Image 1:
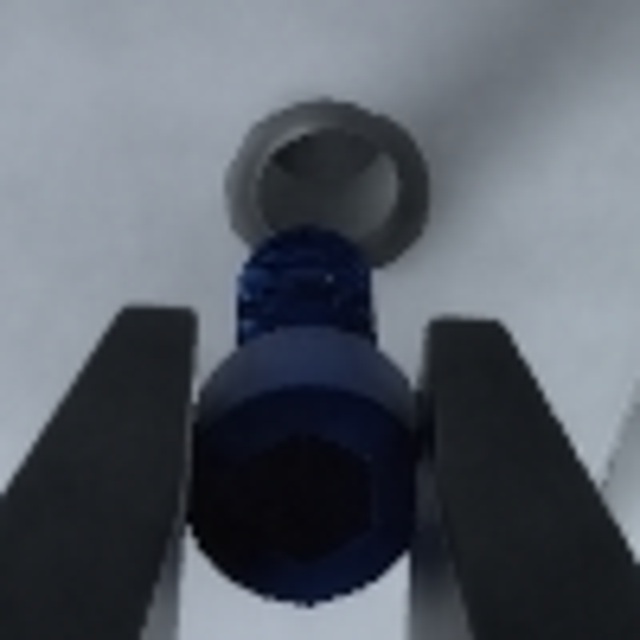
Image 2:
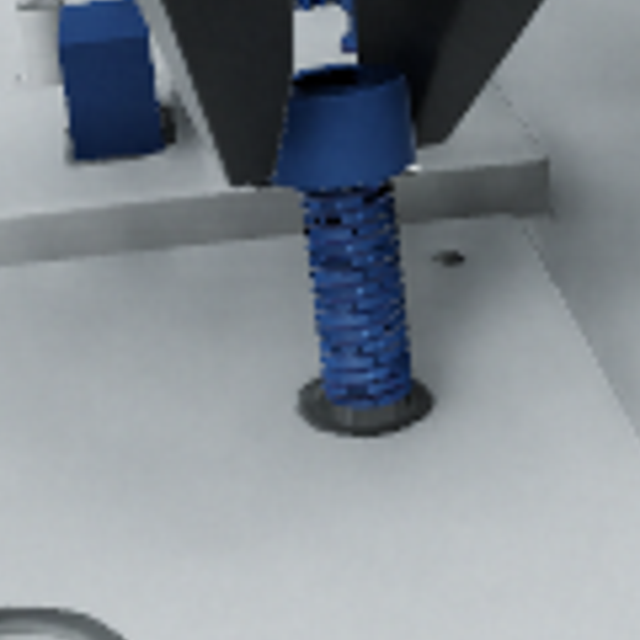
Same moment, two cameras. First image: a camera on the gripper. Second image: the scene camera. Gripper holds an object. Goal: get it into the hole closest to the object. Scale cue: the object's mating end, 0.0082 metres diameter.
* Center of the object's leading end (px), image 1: [305, 284]
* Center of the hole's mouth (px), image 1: [328, 192]
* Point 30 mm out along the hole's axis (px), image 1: [338, 463]
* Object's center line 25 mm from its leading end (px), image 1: [305, 464]
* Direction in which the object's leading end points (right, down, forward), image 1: [-0.11, -0.25, 0.96]
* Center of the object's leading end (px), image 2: [368, 390]
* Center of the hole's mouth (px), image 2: [363, 401]
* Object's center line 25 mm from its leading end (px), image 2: [333, 116]
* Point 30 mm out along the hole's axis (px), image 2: [345, 93]
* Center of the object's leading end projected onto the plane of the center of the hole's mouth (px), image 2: [369, 427]
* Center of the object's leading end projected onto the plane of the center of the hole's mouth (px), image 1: [304, 253]
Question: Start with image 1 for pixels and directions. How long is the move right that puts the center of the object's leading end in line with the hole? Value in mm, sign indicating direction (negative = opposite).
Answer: 2
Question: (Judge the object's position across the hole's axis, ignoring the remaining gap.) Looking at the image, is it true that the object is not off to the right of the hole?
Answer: Yes
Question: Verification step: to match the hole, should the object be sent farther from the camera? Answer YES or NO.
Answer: NO
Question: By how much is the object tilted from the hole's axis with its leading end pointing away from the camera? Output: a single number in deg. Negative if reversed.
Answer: 8
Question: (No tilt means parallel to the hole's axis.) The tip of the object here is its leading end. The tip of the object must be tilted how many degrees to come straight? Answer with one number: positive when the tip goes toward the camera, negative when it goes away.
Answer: +8°
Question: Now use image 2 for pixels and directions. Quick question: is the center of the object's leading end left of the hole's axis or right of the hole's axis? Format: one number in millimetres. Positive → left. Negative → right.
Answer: 0
